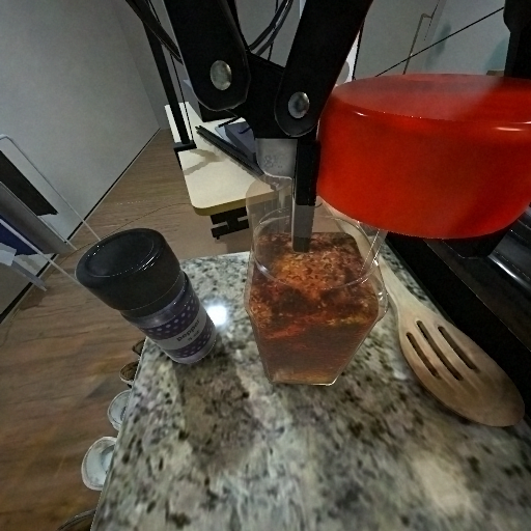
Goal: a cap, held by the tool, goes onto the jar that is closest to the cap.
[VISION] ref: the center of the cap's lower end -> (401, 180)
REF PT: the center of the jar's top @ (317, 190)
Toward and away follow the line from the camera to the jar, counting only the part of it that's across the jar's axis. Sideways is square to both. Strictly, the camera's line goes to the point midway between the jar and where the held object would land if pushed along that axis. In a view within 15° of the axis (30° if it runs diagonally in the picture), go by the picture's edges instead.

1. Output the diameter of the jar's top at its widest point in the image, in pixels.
155 px
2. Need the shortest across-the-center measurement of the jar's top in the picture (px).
78 px
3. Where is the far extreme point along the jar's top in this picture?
(332, 161)
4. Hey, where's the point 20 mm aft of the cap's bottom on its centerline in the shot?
(437, 101)
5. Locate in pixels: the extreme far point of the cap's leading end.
(401, 147)
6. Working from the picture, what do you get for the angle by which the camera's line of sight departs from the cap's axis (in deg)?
67°
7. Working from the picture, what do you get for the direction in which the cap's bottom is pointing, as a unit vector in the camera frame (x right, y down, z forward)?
[0.05, 0.66, 0.75]
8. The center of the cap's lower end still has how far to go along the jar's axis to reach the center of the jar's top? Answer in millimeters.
3.3 mm
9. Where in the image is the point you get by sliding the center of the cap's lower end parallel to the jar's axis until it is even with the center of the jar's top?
(396, 189)
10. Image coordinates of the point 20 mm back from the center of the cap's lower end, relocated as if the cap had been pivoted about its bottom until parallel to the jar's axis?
(435, 101)
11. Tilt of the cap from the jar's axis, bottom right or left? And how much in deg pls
left, 1°
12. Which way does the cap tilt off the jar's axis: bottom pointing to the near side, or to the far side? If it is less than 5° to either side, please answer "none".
none
